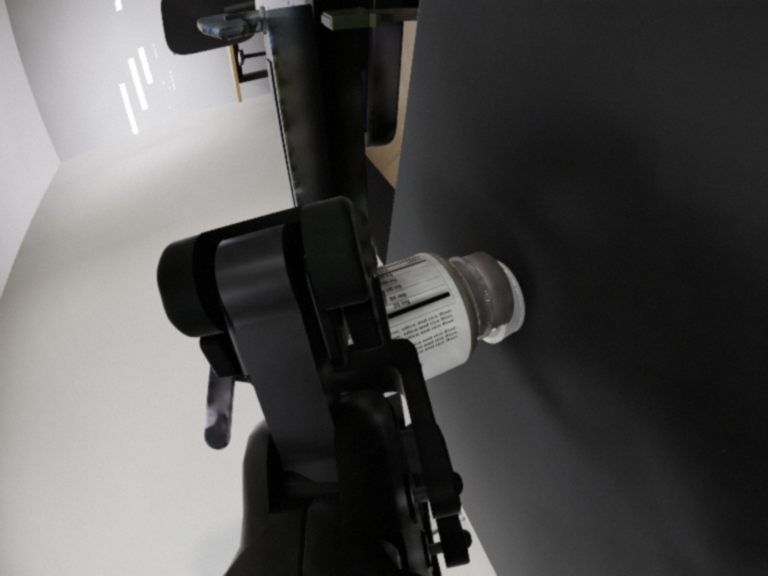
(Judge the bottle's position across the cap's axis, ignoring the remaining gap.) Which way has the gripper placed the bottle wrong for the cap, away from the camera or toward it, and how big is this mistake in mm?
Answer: Toward the camera, 17 mm.

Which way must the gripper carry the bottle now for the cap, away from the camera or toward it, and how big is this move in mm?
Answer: Away from the camera, 17 mm.

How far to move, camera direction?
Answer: 17 mm away from the camera.

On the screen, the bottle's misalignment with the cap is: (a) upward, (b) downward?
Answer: (a) upward

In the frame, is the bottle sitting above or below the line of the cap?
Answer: Above

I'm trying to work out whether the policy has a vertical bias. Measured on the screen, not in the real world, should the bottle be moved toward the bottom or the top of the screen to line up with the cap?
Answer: Bottom
